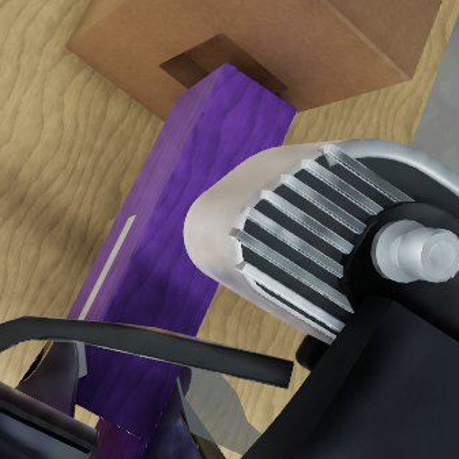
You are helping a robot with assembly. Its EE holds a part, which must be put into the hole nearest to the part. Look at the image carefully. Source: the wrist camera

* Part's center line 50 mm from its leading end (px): (173, 230)

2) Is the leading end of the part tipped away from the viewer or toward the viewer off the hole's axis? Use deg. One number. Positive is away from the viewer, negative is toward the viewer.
-1

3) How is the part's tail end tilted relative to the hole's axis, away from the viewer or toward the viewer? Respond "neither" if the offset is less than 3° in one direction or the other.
neither
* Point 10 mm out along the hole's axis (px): (208, 100)

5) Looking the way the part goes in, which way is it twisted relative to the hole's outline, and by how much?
Counterclockwise, 9°

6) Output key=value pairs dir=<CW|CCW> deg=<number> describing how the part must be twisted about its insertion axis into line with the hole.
dir=CW deg=9

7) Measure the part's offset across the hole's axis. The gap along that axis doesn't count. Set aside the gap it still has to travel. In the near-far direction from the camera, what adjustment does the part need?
Move it nearer the camera.

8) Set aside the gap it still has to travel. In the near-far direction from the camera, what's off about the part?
It's too far from the camera.
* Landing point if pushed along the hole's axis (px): (240, 89)

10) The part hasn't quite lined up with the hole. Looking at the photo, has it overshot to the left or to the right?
It has overshot to the right.

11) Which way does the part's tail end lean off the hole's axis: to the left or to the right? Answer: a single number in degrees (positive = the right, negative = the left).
0
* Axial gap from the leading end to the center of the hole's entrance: 5 mm
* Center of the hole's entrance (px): (220, 76)

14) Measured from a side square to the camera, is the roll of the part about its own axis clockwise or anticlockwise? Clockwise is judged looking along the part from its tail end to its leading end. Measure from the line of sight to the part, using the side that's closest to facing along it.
Clockwise
